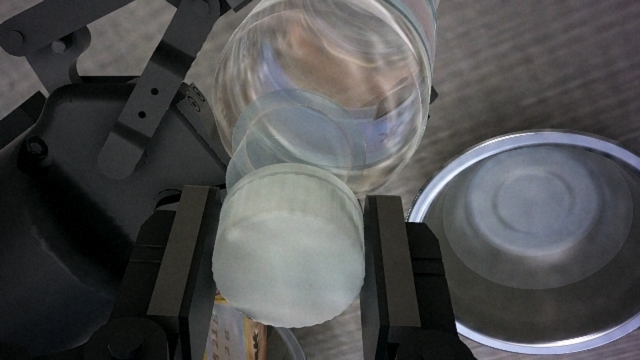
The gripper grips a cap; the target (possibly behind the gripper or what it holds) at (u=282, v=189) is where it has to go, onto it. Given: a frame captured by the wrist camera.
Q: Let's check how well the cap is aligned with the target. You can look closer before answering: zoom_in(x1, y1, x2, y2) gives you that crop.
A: zoom_in(170, 130, 400, 360)
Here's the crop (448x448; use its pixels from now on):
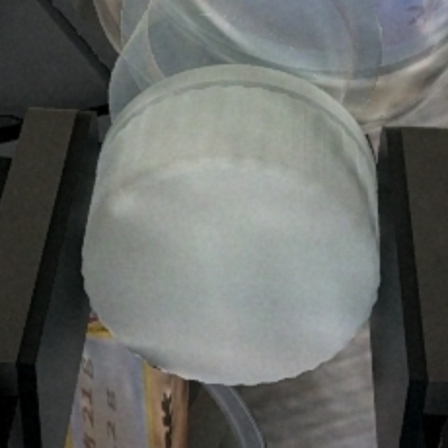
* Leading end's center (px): [237, 184]
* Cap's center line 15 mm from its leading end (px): [228, 274]
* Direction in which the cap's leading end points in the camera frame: [0.02, -0.54, 0.84]
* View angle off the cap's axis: 37 degrees
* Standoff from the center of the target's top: 3.5 mm
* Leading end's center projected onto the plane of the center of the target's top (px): [243, 166]
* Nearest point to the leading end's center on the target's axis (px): [211, 133]
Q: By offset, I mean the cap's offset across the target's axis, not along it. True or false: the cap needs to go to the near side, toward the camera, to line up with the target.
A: True
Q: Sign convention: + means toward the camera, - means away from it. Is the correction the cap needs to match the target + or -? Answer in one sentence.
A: The correction is +.
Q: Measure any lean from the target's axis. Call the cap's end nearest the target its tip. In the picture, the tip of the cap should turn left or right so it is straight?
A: right
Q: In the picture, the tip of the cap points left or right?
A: left
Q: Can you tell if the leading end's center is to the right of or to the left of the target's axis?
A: Right
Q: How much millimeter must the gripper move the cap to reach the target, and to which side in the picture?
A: 4.6 mm to the left
